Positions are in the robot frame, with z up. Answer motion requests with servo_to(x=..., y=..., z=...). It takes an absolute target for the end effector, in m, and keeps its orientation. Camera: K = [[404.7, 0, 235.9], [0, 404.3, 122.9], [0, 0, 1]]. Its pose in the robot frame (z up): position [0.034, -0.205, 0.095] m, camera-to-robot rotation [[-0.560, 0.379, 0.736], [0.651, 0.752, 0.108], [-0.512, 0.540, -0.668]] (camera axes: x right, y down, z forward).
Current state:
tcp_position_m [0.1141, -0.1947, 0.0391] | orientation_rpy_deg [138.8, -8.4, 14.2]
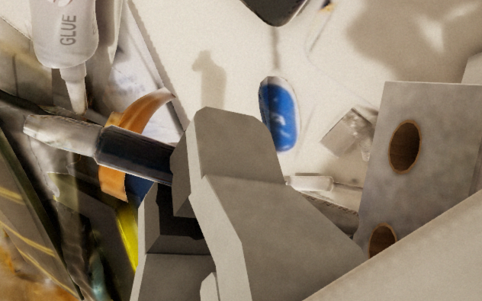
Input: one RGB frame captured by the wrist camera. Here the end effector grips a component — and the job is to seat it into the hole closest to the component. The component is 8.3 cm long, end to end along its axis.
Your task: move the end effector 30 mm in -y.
servo_to(x=0.1141, y=-0.2247, z=0.0391)
